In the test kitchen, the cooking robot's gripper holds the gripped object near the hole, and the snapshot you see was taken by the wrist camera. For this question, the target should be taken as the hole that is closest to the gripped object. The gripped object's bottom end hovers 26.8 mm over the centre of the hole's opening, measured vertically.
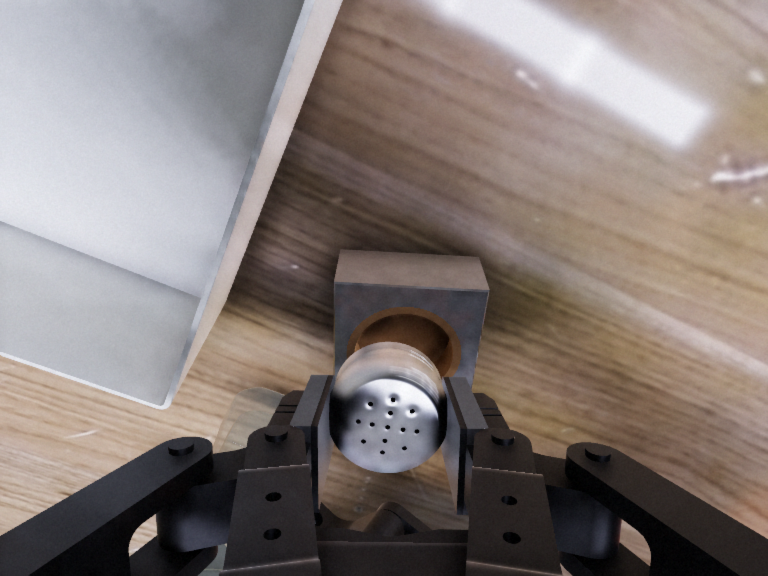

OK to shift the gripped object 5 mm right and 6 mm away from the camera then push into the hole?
Not yet. Tilt the gripped object's rear end 15° away from the camera, pivoting on its leading end. Then make that move, and slide it straight in.
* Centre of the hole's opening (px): (403, 355)
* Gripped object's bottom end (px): (388, 392)
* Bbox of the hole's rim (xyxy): [354, 314, 452, 393]
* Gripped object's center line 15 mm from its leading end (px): (387, 416)
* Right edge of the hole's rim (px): (453, 354)
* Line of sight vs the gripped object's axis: 26°
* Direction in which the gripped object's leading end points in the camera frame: [0.02, -0.26, 0.97]
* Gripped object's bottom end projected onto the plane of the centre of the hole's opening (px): (389, 341)
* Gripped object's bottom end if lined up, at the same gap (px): (405, 407)
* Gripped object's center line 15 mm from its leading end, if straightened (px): (388, 428)
